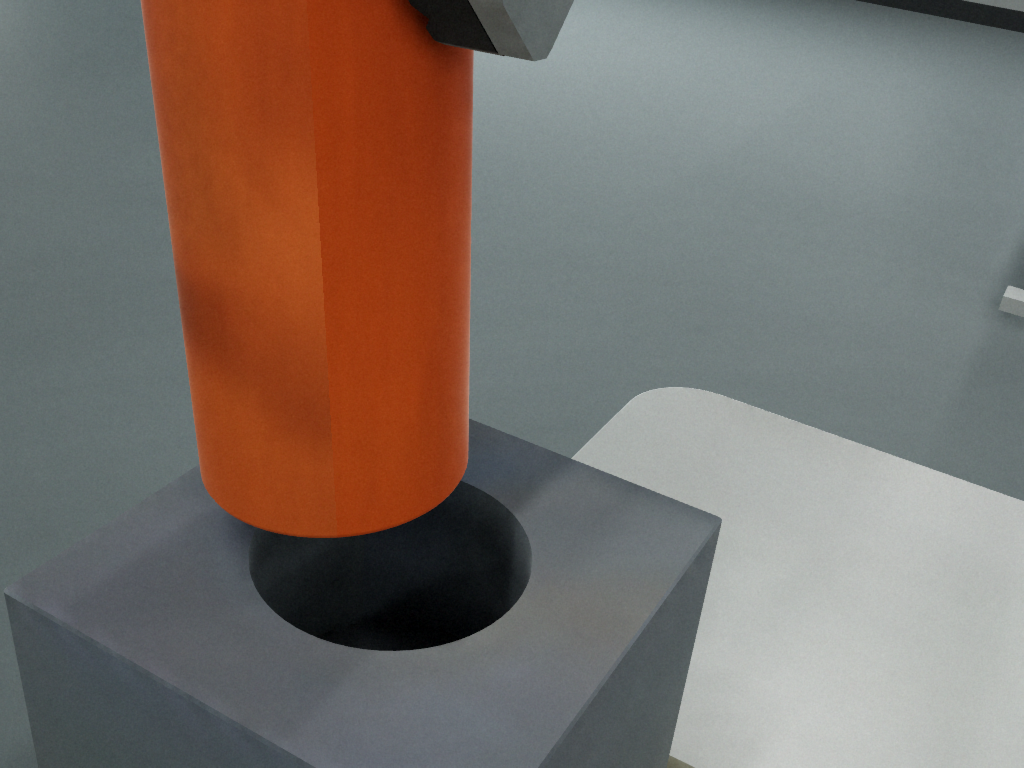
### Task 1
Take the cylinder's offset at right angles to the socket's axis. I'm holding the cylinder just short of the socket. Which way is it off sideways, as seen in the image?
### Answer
Left.

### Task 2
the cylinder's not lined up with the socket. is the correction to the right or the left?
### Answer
to the right

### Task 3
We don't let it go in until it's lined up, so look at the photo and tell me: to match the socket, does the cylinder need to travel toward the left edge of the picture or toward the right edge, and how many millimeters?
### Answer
Toward the right edge, 10.1 mm

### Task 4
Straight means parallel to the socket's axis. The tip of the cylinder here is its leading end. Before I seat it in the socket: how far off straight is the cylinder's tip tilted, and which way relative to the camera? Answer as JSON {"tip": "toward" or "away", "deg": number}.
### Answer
{"tip": "toward", "deg": 2}

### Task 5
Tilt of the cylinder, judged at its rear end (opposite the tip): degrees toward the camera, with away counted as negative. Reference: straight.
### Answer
-2°

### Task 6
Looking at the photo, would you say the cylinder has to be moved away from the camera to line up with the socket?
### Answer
No

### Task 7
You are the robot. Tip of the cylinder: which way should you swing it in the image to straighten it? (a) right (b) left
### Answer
b
